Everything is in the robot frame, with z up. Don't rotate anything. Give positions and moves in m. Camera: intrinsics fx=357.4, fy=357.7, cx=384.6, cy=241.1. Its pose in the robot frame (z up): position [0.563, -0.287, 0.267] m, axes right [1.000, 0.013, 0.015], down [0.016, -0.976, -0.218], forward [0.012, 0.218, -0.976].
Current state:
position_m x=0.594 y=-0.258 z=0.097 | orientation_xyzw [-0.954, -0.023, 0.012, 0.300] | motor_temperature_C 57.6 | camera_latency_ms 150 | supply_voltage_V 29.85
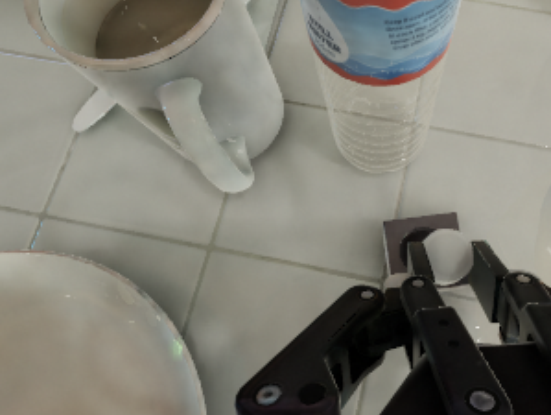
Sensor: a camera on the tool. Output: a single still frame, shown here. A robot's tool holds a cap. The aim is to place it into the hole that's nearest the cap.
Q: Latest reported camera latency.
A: 150 ms
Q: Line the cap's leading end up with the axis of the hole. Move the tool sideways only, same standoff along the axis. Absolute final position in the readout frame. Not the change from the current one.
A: x=0.587 y=-0.250 z=0.097
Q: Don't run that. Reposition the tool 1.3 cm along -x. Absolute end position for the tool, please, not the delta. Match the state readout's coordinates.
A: x=0.581 y=-0.258 z=0.097
